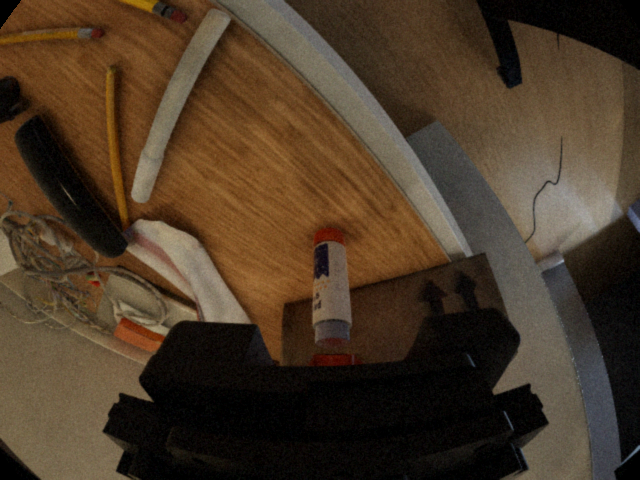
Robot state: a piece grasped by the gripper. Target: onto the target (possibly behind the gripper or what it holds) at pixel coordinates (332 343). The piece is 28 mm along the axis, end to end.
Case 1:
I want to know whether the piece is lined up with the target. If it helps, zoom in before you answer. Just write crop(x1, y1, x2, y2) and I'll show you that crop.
crop(300, 300, 400, 400)
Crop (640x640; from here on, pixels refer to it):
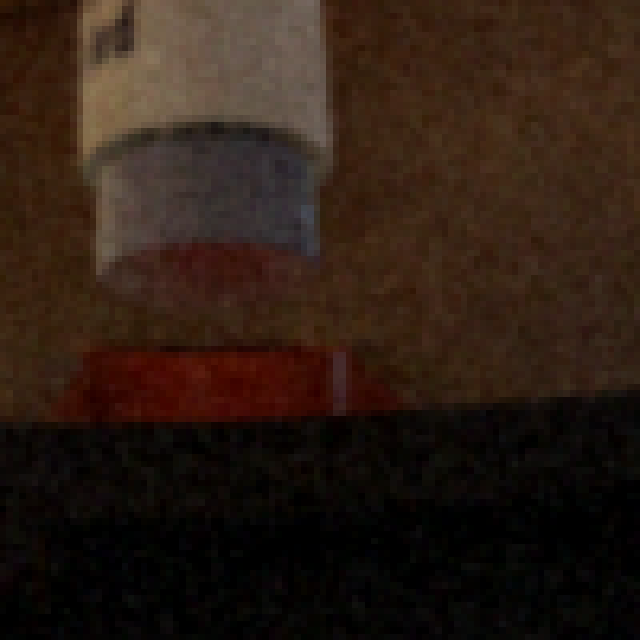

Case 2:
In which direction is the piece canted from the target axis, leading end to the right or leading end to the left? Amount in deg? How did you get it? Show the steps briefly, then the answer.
Leading end at (215, 348)
10 mm back along its center line: (216, 448)
If it were straight, that would be at (216, 446)
The difference has a component of 0.0 px to the right
At about 10.52 px/mm, that's 0.0 / 10.52 = 0.0 mm
Its rear end leans asin(0.0 / 10) = 0° that way
Answer: 0°

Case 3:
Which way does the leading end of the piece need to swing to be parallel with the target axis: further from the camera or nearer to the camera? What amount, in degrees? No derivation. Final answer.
18° further

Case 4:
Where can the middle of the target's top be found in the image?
(209, 278)

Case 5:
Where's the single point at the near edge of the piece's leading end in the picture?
(215, 353)

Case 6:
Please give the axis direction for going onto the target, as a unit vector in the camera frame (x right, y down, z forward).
[0.01, -0.75, 0.66]

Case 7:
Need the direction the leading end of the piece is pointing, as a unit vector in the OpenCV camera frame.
[0.00, -0.92, 0.39]

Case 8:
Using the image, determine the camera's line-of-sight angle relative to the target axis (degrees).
71

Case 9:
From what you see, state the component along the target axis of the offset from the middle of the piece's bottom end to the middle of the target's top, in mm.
7.3

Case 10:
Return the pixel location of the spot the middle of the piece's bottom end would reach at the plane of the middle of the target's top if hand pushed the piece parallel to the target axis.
(214, 279)

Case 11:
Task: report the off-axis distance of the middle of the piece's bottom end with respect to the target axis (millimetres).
0.5
